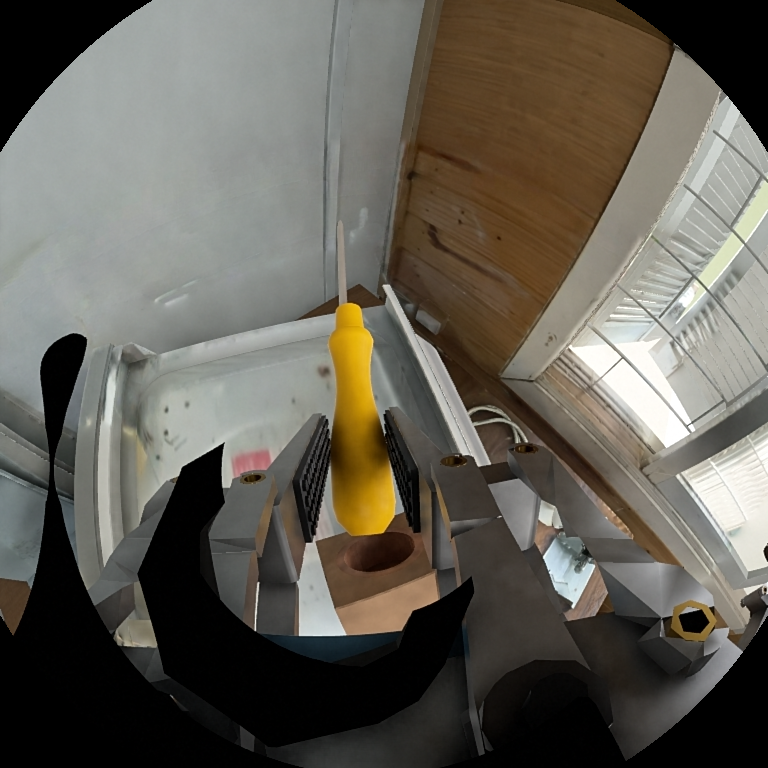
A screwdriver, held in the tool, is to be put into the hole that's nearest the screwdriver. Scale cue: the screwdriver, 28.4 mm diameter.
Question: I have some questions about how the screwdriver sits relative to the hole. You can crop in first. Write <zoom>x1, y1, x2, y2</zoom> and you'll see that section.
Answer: <zoom>140, 350, 490, 700</zoom>
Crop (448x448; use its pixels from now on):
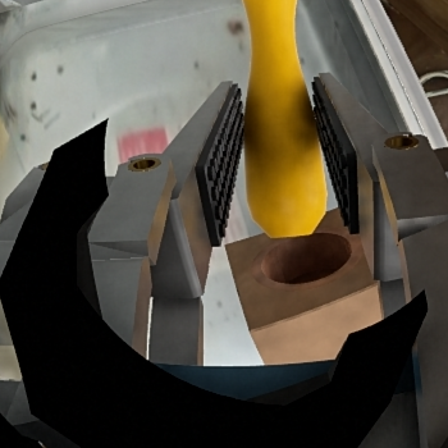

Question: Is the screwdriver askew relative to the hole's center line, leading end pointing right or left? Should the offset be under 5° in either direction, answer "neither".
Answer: Left

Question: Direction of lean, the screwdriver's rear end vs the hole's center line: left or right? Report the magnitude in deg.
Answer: Right, 9°

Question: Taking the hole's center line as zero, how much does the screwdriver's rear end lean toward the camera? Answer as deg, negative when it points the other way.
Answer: -27

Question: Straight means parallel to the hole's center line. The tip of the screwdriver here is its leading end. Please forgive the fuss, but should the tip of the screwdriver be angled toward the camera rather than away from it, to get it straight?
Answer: No

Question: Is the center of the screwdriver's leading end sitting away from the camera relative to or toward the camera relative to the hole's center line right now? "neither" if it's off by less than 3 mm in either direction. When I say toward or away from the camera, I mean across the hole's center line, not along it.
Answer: neither

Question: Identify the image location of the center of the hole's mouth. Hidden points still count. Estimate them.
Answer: (306, 256)

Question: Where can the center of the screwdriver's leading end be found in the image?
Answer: (291, 236)

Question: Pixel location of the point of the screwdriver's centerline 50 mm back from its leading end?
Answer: (276, 101)

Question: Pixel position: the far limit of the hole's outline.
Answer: (299, 235)

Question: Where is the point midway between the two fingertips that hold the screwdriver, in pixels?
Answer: (278, 106)

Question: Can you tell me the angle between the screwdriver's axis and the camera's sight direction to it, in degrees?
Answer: 88°

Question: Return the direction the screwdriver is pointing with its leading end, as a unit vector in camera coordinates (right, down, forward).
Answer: [0.12, 0.90, -0.43]

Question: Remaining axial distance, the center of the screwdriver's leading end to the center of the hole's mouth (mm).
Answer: 11.0 mm

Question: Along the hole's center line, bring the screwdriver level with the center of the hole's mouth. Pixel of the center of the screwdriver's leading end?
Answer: (298, 261)

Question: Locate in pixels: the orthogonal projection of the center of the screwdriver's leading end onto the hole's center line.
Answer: (299, 231)

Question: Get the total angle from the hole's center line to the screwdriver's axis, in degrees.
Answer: 28°
